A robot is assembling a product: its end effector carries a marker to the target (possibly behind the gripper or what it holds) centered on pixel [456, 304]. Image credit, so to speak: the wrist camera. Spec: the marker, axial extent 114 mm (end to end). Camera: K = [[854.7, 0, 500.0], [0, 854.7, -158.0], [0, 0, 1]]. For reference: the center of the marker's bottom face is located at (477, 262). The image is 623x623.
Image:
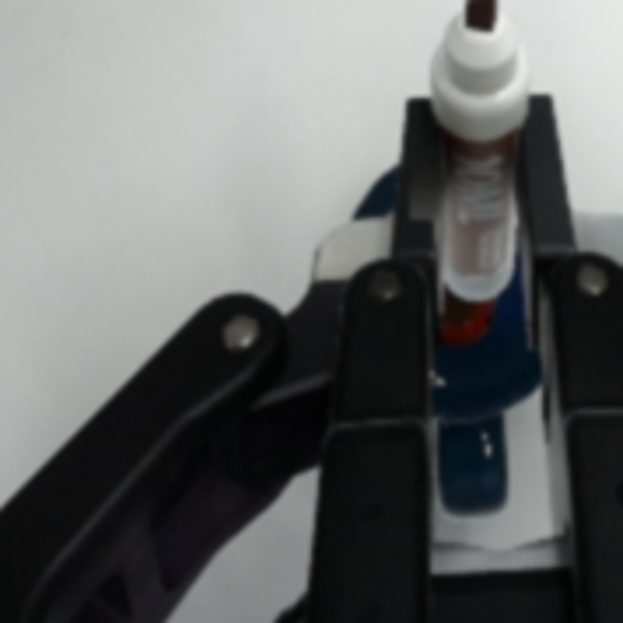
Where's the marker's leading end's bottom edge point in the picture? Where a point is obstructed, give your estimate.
(476, 301)
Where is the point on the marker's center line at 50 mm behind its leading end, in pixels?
(478, 172)
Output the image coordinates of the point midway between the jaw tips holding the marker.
(479, 139)
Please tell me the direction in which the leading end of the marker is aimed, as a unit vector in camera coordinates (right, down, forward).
[-0.03, 0.71, 0.70]
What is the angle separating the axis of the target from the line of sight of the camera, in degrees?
4°
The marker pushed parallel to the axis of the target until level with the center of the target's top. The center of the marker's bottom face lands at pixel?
(477, 262)
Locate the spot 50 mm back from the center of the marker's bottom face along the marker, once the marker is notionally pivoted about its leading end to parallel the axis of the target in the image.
(478, 273)
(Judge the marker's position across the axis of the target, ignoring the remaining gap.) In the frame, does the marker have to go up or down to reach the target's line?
It has to go down in the frame.
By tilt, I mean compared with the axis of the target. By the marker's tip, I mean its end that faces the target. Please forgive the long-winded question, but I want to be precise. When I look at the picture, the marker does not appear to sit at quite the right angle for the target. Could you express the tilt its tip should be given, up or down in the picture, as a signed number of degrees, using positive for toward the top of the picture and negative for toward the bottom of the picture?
+21°
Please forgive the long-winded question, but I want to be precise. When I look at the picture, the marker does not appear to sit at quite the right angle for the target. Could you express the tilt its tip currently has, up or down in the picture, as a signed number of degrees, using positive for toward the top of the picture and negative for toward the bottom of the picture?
-21°
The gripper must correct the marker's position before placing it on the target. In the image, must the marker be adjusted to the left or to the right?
To the left
